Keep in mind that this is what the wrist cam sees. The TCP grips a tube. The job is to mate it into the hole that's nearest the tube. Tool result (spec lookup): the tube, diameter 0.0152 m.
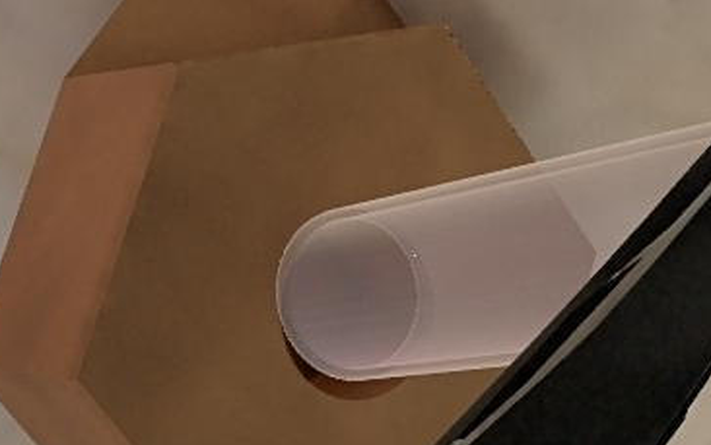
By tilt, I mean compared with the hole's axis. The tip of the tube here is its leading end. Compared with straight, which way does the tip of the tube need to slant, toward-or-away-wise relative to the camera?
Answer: Toward the camera
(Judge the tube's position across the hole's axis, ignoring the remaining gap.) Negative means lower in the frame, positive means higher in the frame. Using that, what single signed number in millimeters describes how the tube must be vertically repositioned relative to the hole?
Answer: -1.4 mm
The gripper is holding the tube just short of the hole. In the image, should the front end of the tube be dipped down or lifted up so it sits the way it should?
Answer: up
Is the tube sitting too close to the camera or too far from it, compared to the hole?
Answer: Too close
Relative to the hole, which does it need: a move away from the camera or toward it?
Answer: away
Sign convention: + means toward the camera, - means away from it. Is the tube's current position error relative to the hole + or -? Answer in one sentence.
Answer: The error is +.
